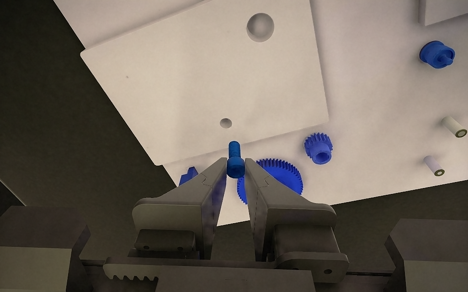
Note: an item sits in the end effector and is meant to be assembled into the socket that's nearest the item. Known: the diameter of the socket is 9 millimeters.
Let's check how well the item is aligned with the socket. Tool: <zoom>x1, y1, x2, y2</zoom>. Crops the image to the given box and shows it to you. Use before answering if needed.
<zoom>180, 90, 280, 190</zoom>
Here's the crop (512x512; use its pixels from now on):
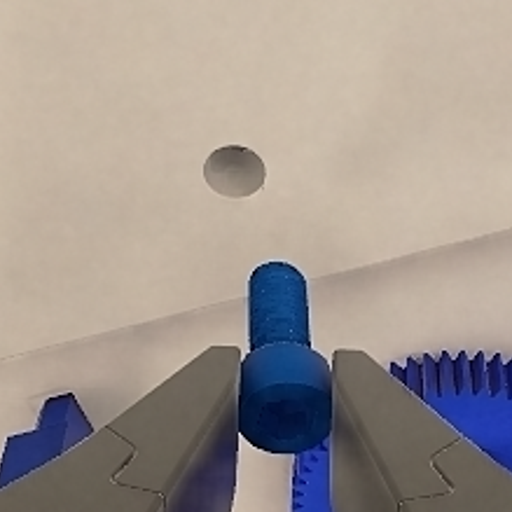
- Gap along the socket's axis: 21.2 mm
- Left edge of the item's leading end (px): x=248, y=282
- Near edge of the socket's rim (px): x=236, y=147
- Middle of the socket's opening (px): x=234, y=173

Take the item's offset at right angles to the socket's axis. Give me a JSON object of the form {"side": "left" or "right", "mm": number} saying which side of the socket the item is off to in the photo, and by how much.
{"side": "right", "mm": 7.8}

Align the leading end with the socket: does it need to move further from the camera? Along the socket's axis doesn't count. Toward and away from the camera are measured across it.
No

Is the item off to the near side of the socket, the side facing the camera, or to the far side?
far
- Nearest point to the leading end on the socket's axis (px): x=224, y=255
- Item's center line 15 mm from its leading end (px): x=281, y=352
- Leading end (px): x=277, y=283

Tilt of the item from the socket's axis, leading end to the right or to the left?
Left

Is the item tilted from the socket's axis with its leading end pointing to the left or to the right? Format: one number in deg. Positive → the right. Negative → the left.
-4
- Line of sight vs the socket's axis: 33°
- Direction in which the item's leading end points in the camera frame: [-0.03, -0.61, 0.79]
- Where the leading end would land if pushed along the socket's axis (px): x=283, y=200
